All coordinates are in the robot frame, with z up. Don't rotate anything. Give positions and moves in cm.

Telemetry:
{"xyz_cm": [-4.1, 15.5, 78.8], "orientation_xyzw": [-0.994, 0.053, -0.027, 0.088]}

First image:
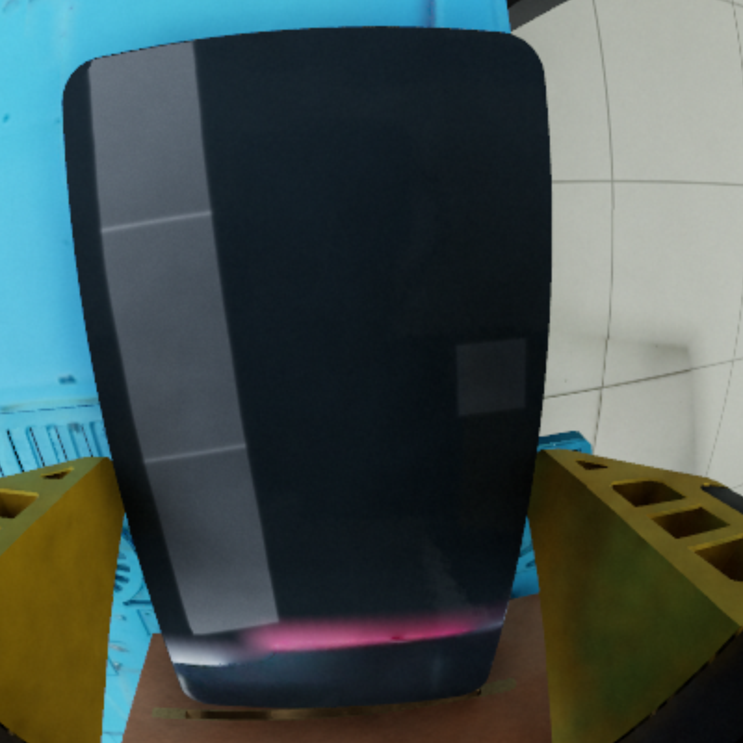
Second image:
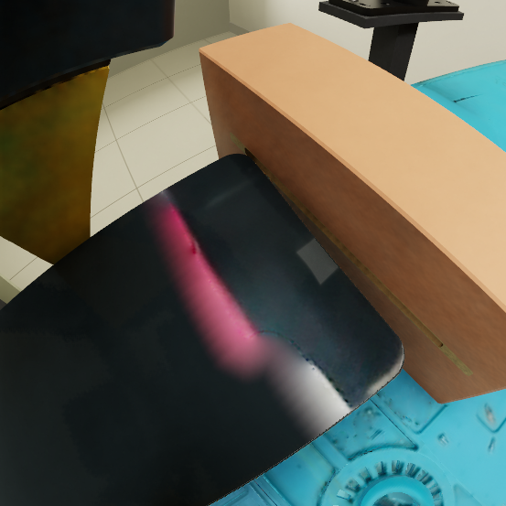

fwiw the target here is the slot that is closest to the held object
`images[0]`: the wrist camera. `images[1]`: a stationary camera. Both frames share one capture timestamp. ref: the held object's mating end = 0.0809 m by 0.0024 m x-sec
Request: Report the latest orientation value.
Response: [-0.994, 0.053, -0.027, 0.088]
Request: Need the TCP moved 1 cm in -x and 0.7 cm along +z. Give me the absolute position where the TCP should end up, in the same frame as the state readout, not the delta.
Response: [-5.1, 15.5, 79.5]
